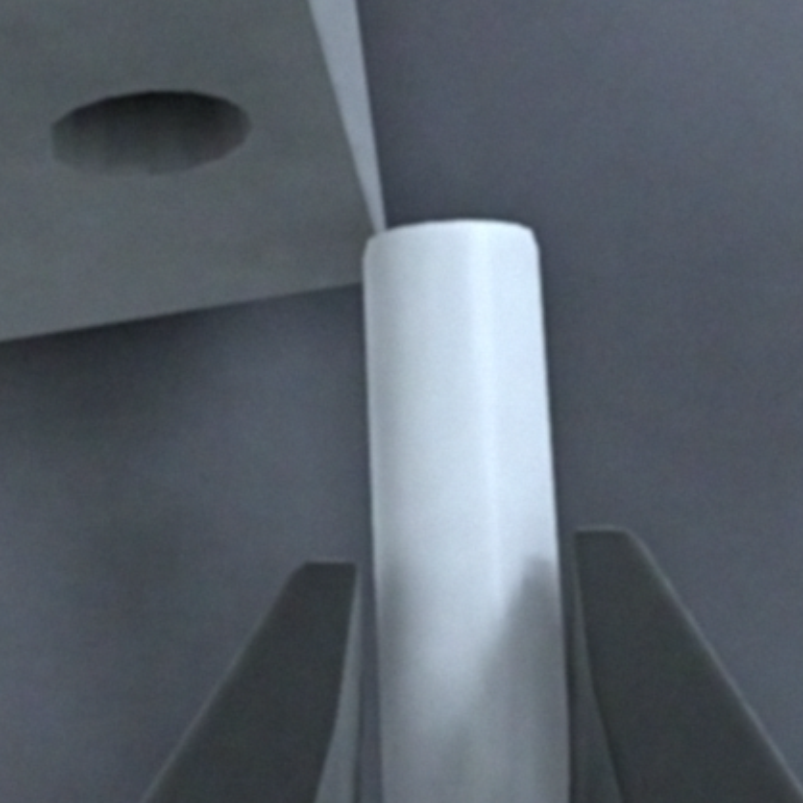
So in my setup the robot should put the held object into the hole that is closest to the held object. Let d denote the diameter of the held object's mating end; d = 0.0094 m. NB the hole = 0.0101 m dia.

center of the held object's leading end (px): (450,238)
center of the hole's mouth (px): (149,135)
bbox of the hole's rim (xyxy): [45, 90, 250, 176]
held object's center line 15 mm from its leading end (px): (464,522)
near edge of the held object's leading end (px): (452,220)
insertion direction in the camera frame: [-0.14, -0.86, 0.49]
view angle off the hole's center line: 66 deg
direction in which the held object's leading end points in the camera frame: [-0.05, -0.94, 0.35]
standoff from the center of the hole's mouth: 2.6 mm
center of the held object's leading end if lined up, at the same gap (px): (152,184)
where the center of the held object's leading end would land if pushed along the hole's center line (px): (443,194)

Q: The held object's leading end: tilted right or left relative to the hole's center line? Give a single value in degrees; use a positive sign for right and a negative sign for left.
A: +5

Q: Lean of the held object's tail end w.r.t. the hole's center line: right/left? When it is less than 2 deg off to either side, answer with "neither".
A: left

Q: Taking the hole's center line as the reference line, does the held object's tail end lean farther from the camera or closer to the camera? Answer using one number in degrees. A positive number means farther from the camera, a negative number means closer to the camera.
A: +10

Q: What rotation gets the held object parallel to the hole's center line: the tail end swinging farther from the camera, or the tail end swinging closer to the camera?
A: closer

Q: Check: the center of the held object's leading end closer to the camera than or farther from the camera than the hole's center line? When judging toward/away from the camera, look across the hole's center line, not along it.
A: farther

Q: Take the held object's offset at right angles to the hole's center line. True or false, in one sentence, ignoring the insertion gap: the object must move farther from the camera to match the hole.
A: False, it must not move farther from the camera.
